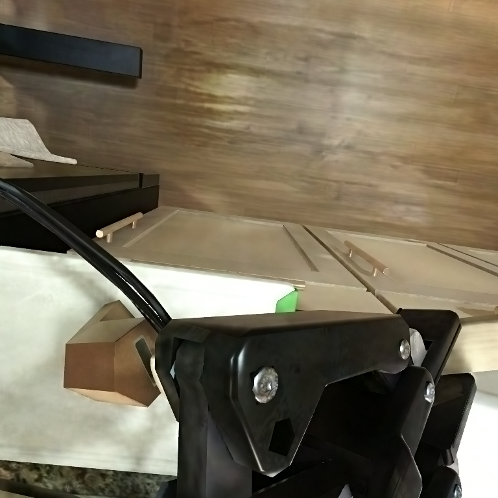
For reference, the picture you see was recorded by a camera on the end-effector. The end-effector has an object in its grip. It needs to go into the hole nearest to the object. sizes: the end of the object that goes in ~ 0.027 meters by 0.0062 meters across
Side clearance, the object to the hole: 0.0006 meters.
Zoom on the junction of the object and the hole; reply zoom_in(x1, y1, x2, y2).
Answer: zoom_in(60, 320, 200, 460)
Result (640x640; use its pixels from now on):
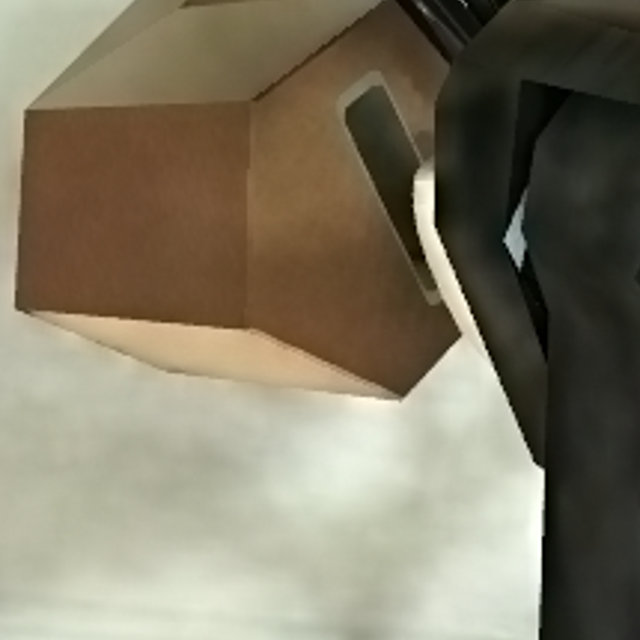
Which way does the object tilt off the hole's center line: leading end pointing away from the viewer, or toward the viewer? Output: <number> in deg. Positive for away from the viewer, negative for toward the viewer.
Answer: -8
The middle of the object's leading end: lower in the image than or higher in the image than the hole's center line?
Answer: lower
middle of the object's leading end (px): [442, 261]
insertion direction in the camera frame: [-0.83, 0.17, 0.53]
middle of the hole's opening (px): [404, 188]
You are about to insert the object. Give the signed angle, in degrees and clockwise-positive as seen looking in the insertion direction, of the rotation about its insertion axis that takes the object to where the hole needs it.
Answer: -4°
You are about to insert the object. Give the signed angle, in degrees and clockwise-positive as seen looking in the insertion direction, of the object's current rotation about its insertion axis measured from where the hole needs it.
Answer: +4°
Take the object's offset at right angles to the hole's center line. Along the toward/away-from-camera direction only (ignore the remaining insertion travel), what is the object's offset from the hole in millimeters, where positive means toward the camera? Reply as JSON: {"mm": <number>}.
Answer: {"mm": 3.0}
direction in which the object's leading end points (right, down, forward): [-0.90, 0.23, 0.38]
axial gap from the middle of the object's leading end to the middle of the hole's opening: 12.2 mm
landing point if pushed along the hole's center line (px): [376, 257]
